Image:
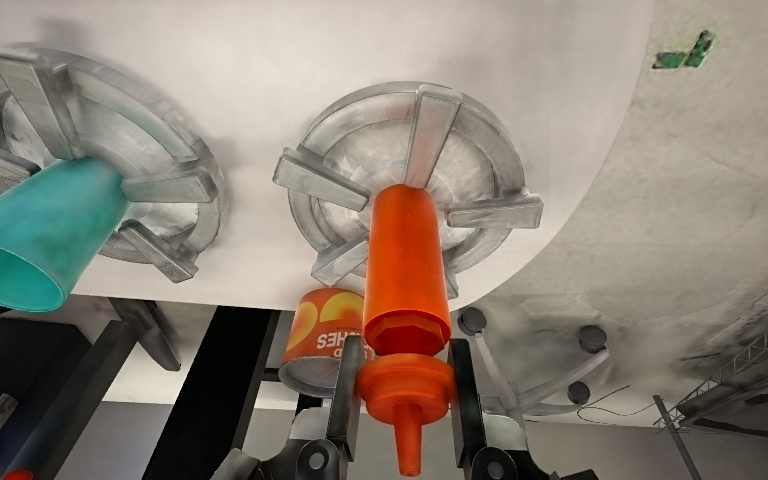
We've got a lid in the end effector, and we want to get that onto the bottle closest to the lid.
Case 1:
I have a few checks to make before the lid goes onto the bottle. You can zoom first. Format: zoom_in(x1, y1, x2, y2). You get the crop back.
zoom_in(310, 260, 530, 480)
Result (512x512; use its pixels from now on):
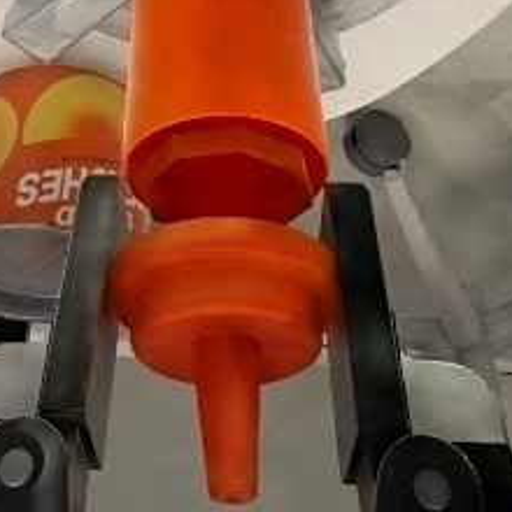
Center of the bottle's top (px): x=224, y=196
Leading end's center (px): x=224, y=272
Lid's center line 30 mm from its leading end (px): x=225, y=496
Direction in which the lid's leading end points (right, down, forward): [0.04, -0.69, 0.72]
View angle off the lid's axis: 64.9°
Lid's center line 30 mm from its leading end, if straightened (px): x=225, y=496
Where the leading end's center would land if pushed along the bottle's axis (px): x=224, y=197
